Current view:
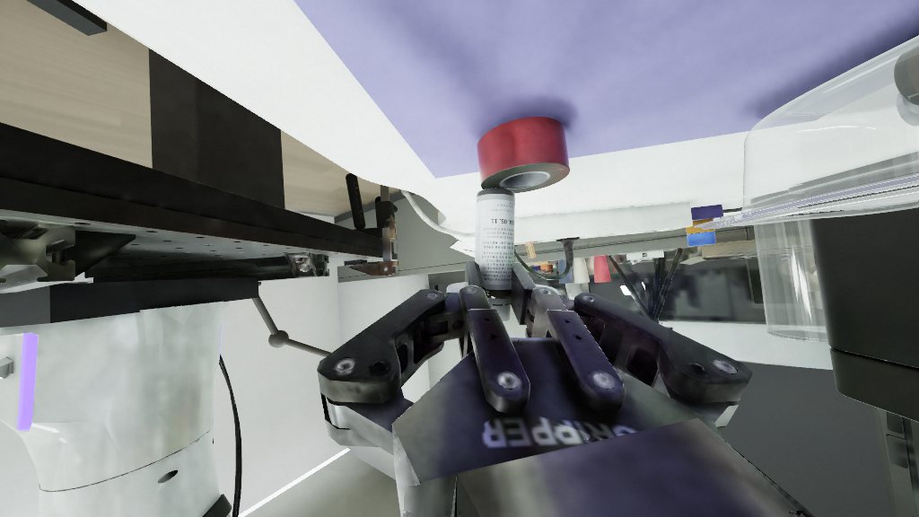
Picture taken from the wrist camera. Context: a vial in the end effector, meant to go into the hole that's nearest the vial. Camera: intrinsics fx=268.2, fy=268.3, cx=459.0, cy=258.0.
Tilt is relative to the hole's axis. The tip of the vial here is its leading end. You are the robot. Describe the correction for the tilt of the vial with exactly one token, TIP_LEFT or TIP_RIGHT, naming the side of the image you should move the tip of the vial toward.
TIP_LEFT
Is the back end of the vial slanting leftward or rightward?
It slants leftward.
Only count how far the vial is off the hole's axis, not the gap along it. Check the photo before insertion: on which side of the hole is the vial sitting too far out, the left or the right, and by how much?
The left, 18 mm
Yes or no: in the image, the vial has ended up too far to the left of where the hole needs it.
Yes
